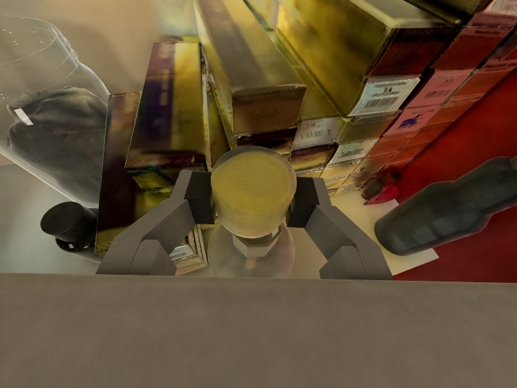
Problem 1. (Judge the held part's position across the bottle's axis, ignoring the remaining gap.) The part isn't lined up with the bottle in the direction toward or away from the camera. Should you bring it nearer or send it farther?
Nearer
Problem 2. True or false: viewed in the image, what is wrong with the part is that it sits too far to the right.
False
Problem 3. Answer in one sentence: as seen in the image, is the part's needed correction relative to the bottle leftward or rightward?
Its needed correction is rightward.
